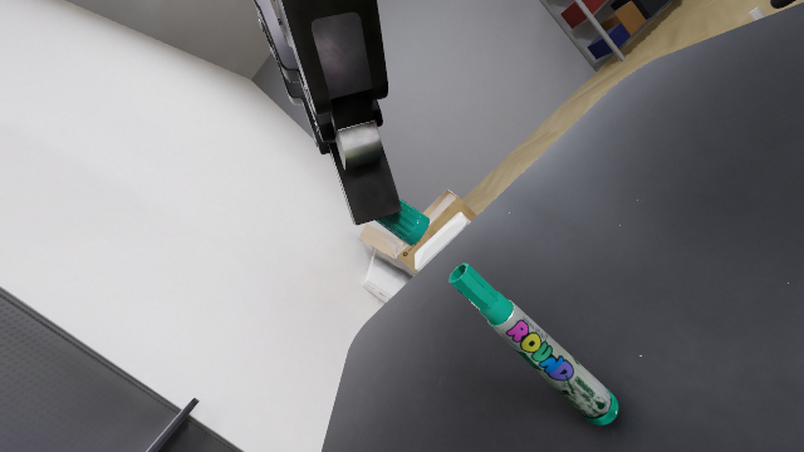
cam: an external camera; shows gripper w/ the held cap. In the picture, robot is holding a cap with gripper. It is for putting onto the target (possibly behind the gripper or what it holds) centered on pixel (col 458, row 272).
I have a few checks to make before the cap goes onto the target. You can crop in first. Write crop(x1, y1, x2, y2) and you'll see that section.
crop(370, 190, 500, 320)
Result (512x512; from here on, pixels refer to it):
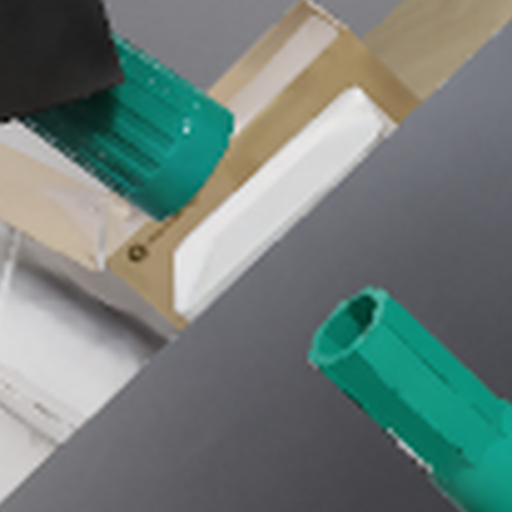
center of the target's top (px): [346, 326]
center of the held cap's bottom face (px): [194, 165]
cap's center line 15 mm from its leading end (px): [99, 99]
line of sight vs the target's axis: 66°
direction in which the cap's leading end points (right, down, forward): [0.80, 0.56, 0.22]
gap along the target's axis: 2.6 cm
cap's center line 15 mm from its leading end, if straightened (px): [109, 85]
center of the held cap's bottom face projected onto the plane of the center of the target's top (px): [334, 298]
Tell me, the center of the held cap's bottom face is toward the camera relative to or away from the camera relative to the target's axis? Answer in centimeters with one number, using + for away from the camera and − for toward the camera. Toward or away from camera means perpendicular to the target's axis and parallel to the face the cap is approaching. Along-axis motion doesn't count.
+0.9
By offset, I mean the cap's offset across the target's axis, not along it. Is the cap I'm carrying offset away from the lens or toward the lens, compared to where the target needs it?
It's offset away from the lens.
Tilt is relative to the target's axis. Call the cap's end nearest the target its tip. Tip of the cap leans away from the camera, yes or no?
Yes
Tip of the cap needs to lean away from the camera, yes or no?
No
